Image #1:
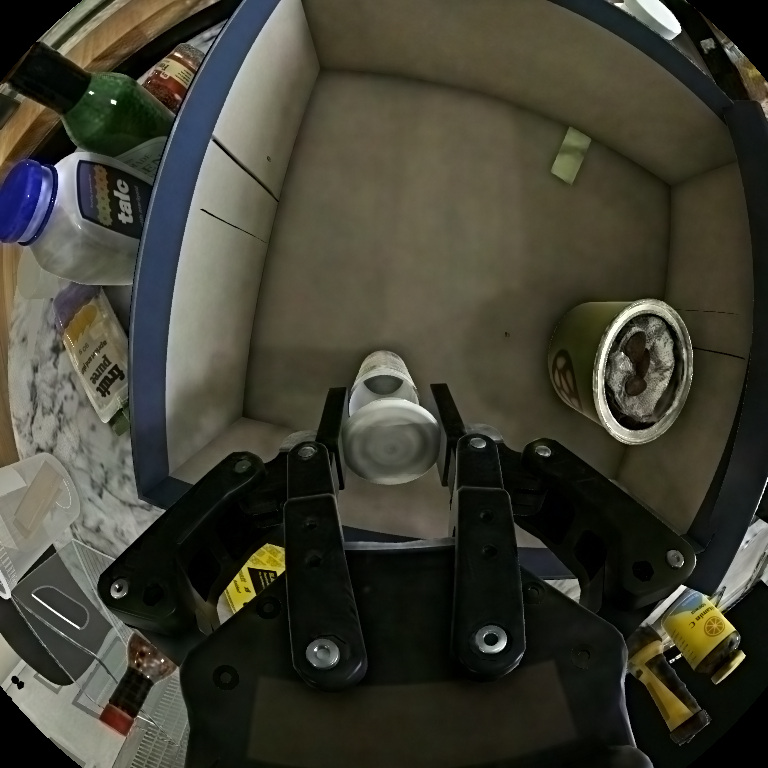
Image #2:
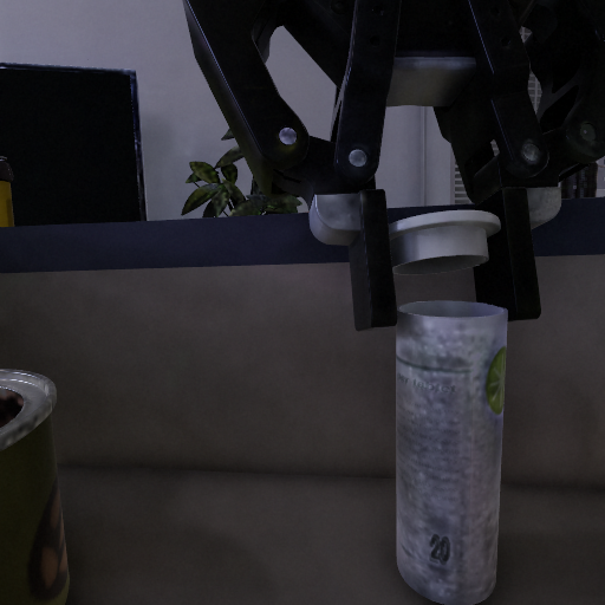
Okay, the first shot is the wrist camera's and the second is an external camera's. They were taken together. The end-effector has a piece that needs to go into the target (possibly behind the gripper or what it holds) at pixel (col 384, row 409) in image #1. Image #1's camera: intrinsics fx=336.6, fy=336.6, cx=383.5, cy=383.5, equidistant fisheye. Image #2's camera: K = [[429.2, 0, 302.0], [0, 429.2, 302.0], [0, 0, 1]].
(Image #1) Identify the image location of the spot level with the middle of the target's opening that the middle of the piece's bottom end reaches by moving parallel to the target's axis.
(389, 420)

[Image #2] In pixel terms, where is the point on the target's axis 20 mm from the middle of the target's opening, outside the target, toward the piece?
(451, 237)

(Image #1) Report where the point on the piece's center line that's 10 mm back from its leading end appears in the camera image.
(391, 447)

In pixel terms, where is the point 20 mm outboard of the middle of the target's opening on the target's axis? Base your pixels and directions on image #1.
(384, 426)

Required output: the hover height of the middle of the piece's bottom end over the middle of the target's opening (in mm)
11.8 mm

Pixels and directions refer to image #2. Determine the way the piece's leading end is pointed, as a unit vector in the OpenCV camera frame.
[0.07, 0.99, -0.12]

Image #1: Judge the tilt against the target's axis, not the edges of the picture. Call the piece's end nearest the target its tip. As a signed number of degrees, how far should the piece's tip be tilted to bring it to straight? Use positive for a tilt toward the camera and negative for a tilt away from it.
-15°

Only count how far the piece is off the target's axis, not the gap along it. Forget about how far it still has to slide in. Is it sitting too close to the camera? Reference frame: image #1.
No

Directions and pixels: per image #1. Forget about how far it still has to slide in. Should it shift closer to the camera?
Yes

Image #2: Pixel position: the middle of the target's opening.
(449, 308)

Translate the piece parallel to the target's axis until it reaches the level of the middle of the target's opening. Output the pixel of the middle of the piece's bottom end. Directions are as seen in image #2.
(437, 306)

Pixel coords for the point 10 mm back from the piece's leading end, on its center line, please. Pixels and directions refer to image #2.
(434, 232)

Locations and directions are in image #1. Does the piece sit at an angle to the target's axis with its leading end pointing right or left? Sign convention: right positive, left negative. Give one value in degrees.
0

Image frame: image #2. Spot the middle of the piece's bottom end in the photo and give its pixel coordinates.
(437, 265)

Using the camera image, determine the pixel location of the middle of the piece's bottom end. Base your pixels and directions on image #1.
(390, 430)

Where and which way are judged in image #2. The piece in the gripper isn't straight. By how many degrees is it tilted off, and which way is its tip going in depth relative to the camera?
14°, tip toward the camera

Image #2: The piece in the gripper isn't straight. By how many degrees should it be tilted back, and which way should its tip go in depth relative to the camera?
14°, tip away from the camera
